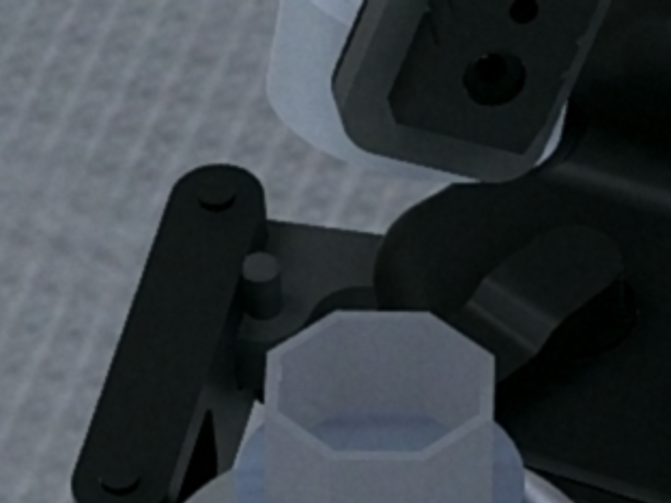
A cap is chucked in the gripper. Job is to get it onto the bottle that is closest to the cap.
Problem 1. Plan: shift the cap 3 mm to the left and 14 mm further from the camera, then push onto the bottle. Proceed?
Not yet. That move goes the wrong way. Tilt the cap's rear end 9 degrees to the left and 9 degrees nearer to the camera, pivoting on its bottom. Move the cap 3 mm to the left and 14 mm nearer to the camera. Then guide it straight on.
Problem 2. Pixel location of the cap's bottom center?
(413, 106)
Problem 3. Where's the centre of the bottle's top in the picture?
(379, 383)
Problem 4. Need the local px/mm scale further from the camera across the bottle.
6.1
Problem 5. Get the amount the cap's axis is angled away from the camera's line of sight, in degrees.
62
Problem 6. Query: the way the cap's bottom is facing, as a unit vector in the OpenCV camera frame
[-0.17, 0.82, 0.54]
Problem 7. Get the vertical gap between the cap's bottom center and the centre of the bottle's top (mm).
26
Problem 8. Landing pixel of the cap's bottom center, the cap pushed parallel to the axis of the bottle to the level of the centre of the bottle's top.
(412, 299)
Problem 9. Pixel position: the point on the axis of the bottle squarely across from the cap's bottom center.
(380, 189)
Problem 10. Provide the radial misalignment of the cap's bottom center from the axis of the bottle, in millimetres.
14
